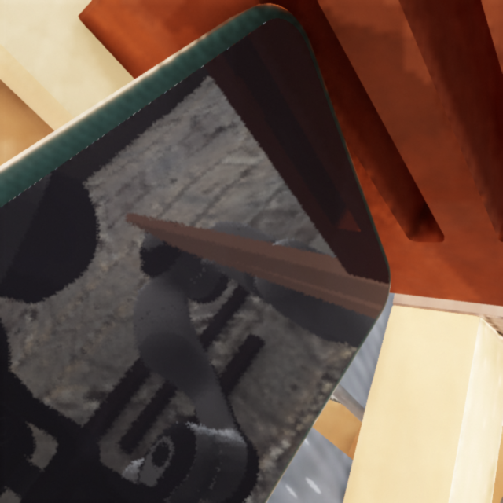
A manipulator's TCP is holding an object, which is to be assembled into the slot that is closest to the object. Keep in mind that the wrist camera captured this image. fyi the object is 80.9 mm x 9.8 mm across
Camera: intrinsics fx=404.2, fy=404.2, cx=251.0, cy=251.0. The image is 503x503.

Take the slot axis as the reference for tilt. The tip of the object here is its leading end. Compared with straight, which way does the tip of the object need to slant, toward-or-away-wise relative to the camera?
Toward the camera

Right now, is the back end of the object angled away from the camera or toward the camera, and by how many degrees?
Toward the camera, 8 degrees

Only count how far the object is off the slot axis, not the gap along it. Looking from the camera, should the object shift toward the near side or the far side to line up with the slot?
Near side

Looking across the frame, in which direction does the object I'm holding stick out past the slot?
To the left.

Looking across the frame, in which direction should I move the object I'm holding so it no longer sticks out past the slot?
To the right.

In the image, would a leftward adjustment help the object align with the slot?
No

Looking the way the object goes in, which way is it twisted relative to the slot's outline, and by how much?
Clockwise, 3°

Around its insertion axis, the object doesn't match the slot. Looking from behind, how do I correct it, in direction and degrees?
Counter-clockwise by 3°

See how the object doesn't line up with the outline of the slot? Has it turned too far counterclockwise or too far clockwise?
clockwise

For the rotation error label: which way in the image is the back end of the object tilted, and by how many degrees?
Left, 11°

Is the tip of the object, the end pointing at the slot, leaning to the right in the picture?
Yes
